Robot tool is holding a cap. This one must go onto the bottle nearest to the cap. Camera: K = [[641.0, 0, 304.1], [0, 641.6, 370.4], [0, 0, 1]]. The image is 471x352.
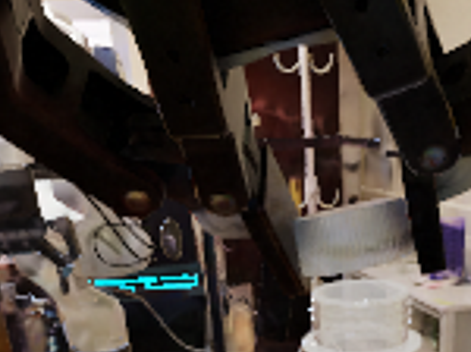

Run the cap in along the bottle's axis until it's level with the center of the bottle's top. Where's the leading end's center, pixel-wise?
(358, 284)

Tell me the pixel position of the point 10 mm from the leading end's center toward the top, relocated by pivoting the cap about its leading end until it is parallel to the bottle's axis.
(357, 224)

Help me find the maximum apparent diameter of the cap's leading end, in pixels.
115 px

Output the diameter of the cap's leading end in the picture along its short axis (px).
16 px

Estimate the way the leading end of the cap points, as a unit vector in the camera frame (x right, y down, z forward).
[0.22, 0.94, 0.28]

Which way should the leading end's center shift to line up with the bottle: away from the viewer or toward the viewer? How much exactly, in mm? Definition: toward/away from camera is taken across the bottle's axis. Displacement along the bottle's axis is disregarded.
Unclear from this view: somewhere between 15.0 mm toward and 1.0 mm away. A closer look or another angle would help.

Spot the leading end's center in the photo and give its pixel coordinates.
(358, 262)

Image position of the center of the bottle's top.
(360, 289)

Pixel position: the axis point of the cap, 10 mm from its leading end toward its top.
(350, 225)

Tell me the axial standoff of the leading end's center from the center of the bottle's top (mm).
6.0 mm

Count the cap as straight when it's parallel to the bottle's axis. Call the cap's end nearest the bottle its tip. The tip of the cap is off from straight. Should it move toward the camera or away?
away
